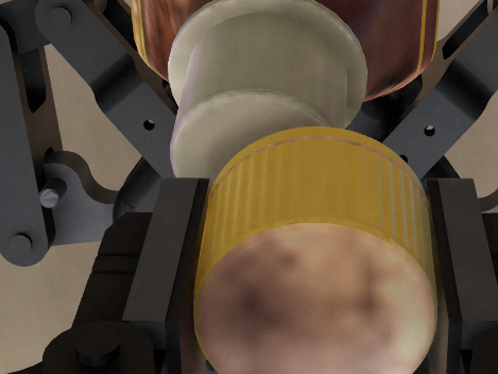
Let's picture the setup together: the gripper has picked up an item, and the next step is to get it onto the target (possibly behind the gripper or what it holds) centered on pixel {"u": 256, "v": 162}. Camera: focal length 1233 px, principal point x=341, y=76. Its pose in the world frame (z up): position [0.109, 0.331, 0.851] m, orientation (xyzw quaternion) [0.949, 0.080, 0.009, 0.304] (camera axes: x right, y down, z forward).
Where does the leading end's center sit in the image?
x=317, y=222
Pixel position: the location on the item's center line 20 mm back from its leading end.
x=315, y=312
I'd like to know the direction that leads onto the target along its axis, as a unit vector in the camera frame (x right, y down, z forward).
[0.03, -0.58, 0.81]
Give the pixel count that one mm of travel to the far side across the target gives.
5.3
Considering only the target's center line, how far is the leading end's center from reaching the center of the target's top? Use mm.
8 mm
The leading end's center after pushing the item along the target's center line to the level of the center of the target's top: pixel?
x=320, y=186
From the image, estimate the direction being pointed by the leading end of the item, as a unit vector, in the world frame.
[-0.01, -0.13, -0.99]
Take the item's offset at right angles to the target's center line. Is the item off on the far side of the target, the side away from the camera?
Yes
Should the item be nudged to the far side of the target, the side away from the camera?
No
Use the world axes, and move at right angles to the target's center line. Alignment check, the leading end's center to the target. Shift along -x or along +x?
-x
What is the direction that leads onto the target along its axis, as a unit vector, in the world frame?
[0.00, 0.00, -1.00]
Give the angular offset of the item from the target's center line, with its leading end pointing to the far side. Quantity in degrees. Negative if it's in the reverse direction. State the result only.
8
